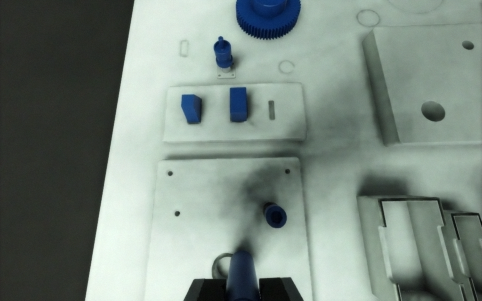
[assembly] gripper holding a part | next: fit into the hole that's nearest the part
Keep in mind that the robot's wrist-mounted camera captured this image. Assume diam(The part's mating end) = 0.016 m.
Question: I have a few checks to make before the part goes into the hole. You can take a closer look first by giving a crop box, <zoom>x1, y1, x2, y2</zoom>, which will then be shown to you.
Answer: <zoom>190, 191, 300, 301</zoom>
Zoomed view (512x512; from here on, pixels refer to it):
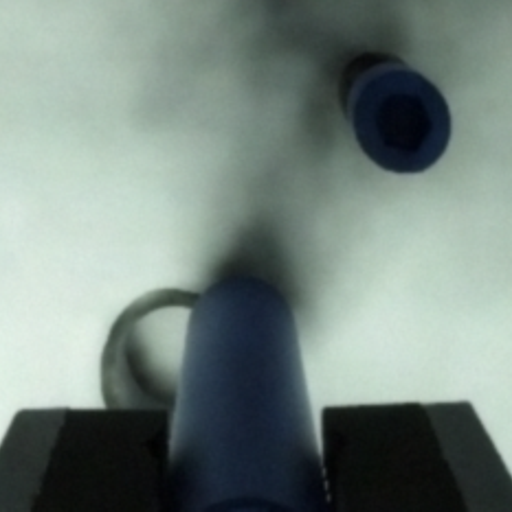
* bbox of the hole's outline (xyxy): [115, 306, 232, 439]
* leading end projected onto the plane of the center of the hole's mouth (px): [241, 331]
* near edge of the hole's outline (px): [183, 306]

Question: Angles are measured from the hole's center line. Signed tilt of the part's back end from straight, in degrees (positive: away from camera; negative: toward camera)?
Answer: -2°

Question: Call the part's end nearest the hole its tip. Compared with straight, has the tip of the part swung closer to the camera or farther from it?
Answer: farther
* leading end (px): [241, 335]

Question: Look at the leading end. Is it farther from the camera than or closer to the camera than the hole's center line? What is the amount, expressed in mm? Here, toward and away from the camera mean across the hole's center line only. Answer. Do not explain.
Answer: closer, 6.6 mm

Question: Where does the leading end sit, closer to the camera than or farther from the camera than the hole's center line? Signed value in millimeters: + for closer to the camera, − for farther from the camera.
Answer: 6.6
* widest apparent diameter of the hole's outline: 134 px
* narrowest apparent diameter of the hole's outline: 117 px
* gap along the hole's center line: 1.2 mm
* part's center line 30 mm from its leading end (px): [243, 470]

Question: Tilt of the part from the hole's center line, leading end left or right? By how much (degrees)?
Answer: left, 1°
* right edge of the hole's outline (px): [233, 382]
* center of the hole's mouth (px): [174, 372]
